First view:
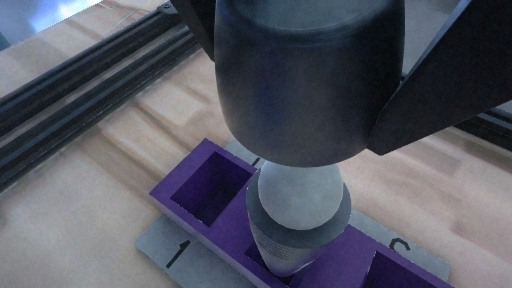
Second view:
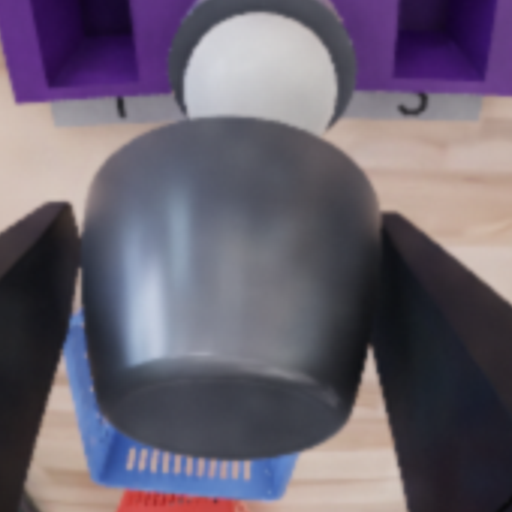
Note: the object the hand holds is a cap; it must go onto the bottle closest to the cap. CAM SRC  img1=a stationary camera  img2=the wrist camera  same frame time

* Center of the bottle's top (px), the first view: (304, 163)
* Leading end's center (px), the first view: (303, 89)
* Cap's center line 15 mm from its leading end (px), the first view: (304, 47)
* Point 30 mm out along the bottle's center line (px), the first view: (316, 103)
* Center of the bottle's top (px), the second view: (259, 123)
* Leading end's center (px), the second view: (232, 230)
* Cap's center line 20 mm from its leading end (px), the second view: (227, 346)
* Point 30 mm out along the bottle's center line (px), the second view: (259, 216)
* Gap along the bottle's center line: 33.1 mm
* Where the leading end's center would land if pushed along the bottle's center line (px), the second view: (238, 125)
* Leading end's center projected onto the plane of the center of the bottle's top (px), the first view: (293, 158)
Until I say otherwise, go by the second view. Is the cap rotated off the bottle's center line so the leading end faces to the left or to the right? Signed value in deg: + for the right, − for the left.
-1
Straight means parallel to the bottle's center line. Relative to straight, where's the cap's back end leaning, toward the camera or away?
It's leaning away from the camera.
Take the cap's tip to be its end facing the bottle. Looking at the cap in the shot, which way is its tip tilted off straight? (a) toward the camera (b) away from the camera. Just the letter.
a
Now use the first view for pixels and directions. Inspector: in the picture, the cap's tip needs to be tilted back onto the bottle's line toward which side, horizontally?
Left
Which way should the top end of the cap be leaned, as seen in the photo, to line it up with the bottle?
Right
